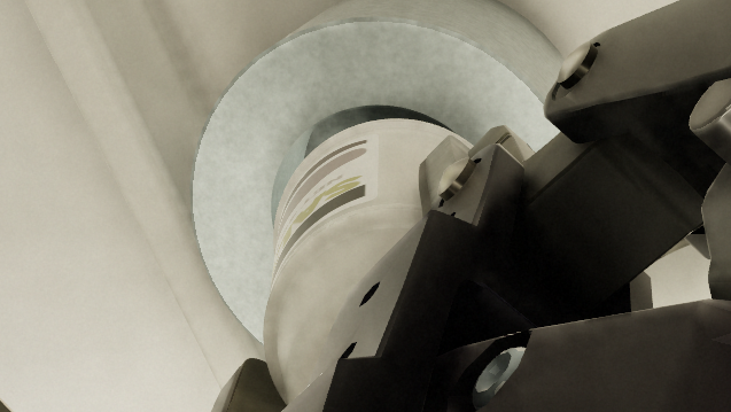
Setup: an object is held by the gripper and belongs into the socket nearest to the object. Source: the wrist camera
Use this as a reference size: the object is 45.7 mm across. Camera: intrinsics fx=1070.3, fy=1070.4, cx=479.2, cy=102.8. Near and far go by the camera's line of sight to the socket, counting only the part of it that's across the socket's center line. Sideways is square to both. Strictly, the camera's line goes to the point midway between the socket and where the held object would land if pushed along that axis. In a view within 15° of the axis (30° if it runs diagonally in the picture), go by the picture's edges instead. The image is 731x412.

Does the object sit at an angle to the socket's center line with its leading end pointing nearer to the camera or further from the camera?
Further

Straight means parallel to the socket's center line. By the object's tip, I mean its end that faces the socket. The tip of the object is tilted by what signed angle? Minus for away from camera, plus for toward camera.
-10°

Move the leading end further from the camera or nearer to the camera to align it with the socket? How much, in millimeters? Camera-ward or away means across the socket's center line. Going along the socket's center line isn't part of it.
Further, 2.8 mm

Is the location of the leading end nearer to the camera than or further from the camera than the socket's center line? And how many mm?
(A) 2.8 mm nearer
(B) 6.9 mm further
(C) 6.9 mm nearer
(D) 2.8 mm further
A

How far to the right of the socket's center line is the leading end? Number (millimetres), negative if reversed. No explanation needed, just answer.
3.8

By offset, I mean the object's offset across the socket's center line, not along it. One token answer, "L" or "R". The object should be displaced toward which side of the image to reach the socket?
L

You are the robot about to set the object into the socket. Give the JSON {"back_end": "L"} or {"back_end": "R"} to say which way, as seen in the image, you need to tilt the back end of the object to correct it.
{"back_end": "L"}

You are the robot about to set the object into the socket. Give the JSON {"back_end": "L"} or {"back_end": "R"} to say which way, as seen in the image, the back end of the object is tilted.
{"back_end": "R"}

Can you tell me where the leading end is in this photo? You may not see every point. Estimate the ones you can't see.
(396, 236)

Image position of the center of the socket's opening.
(384, 217)

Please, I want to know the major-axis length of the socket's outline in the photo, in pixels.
233 px

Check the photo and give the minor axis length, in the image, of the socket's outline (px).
213 px

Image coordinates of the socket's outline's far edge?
(334, 308)

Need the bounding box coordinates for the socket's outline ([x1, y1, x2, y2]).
[271, 105, 500, 323]

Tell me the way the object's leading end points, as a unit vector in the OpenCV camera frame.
[-0.08, -0.17, 0.98]

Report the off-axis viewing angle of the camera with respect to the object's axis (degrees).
17°

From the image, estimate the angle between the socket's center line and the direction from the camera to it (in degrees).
24°

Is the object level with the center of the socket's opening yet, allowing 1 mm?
No

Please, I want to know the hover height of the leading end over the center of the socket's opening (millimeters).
10.9 mm

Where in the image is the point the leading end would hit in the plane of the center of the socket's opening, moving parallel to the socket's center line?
(406, 215)

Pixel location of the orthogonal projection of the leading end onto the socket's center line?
(372, 237)
